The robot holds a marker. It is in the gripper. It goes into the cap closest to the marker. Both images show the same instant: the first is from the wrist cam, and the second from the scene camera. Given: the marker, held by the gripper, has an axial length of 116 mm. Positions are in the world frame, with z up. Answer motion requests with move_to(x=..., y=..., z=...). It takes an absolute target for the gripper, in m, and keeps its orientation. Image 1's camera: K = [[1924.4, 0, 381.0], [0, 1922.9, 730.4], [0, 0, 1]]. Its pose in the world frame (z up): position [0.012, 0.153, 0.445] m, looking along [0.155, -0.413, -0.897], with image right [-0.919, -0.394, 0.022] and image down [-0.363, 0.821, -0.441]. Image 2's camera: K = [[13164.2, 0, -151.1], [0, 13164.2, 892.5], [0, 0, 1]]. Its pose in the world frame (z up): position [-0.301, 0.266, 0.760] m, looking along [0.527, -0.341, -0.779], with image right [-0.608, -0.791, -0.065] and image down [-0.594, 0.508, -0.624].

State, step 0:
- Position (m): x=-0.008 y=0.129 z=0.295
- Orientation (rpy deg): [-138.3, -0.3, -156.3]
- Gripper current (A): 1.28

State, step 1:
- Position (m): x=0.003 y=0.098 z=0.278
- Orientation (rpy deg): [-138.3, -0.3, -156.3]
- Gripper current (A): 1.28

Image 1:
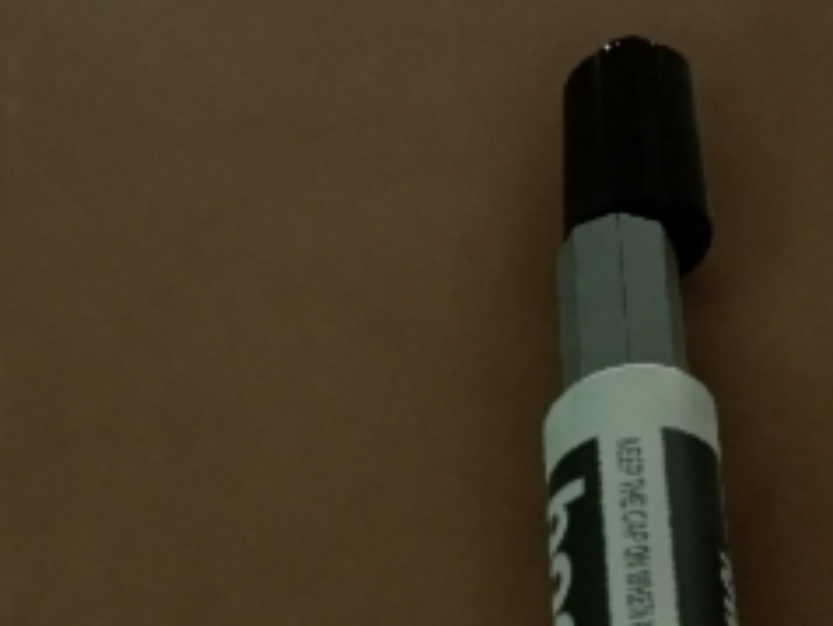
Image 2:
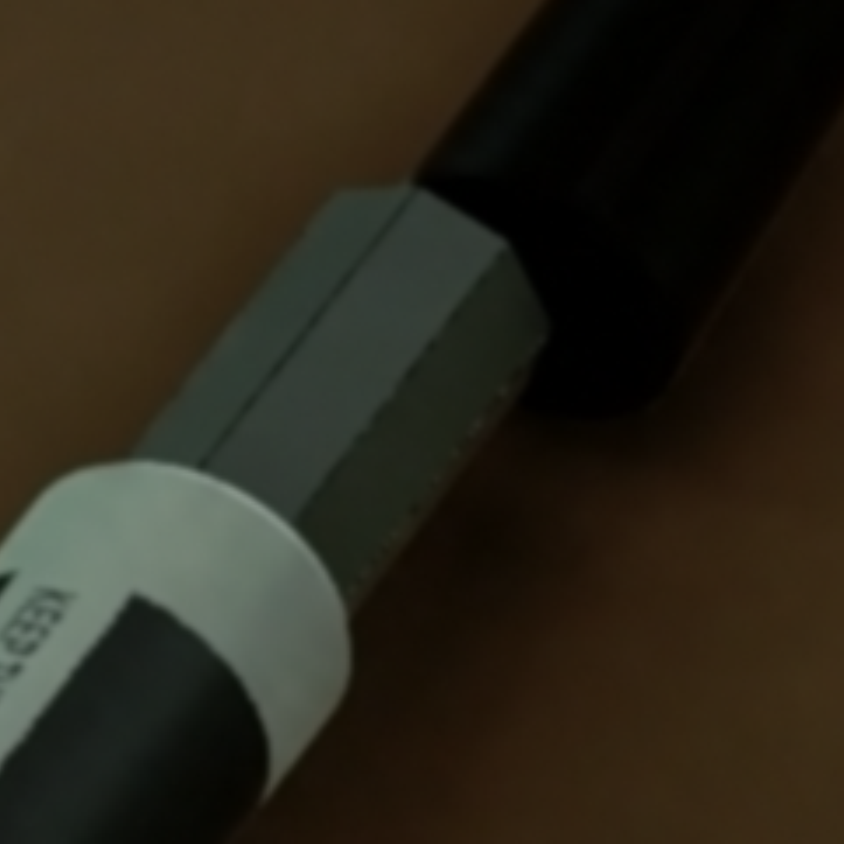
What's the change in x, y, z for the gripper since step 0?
x=0.011 y=-0.031 z=-0.017

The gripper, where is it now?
x=0.003 y=0.098 z=0.278
